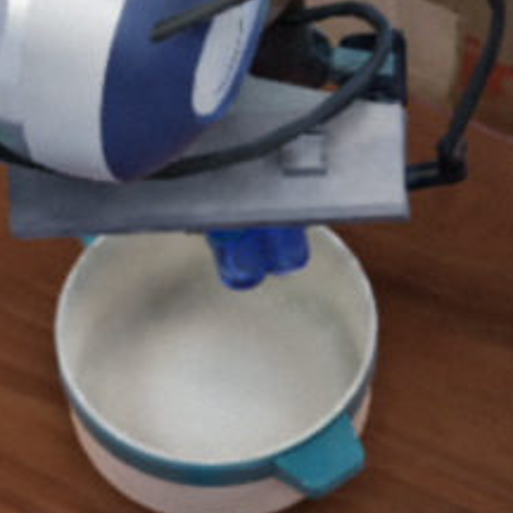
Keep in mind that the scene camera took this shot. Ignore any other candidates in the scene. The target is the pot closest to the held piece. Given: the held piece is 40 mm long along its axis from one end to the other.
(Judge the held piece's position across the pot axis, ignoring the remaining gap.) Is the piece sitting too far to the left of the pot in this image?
No
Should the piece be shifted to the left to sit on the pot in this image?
Yes
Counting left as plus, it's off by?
-18.1 mm
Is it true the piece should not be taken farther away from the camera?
Yes
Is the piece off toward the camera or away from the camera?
away from the camera
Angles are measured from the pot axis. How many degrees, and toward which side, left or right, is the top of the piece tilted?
5 degrees, left
